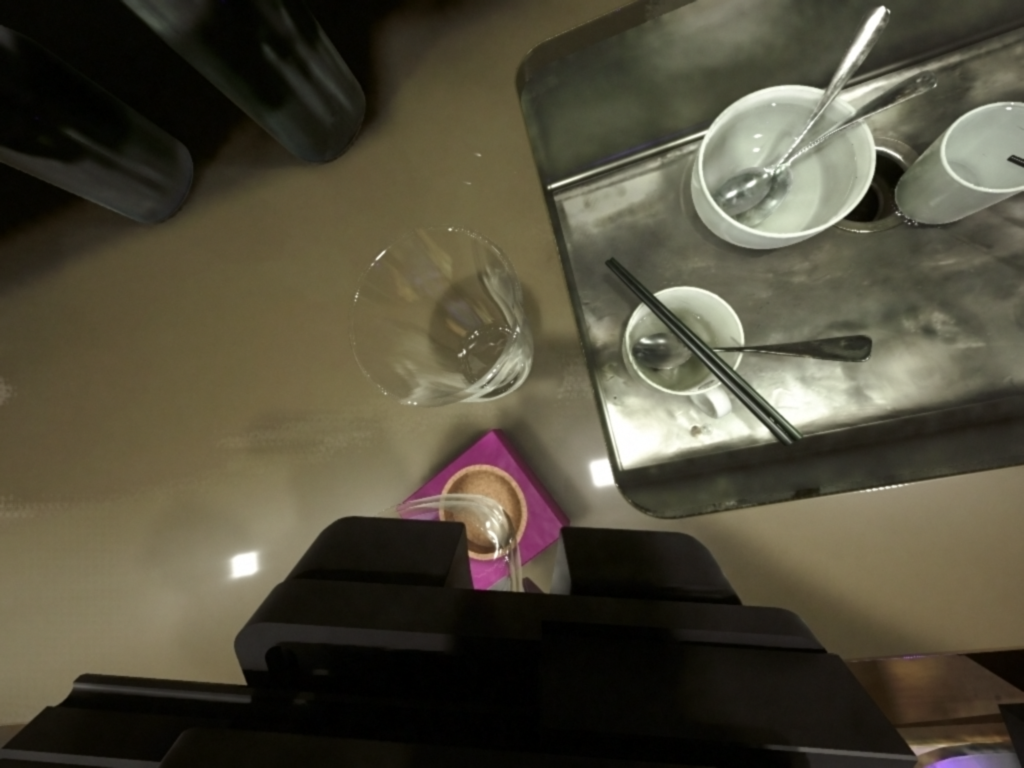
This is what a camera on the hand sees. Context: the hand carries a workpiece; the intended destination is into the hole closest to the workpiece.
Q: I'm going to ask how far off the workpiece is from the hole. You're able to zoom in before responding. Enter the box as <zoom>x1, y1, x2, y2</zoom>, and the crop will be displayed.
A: <zoom>420, 420, 590, 590</zoom>
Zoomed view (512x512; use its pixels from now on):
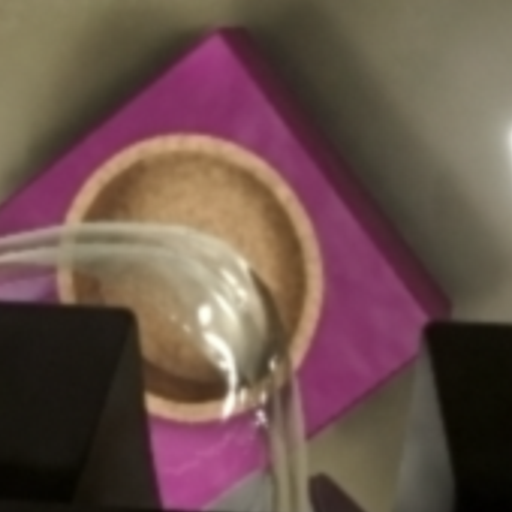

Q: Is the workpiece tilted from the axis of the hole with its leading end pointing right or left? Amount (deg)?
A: left, 3°

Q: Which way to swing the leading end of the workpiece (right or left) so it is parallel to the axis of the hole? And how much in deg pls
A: right, 3°

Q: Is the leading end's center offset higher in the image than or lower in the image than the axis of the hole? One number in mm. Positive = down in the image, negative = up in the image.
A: 4.4

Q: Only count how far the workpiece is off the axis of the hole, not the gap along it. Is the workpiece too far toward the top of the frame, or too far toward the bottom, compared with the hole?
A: Too far toward the bottom

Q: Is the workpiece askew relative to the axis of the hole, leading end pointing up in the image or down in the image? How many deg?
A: up, 3°

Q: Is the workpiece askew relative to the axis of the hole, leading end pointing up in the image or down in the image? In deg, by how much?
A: up, 3°
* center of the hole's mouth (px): (186, 275)
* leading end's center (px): (169, 339)
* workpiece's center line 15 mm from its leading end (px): (148, 369)
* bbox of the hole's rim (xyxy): [72, 151, 306, 402]
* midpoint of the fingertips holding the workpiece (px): (286, 500)
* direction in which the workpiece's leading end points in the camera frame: [0.16, 0.06, 0.98]
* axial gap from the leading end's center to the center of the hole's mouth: 30.8 mm
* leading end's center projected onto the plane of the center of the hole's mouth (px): (213, 297)
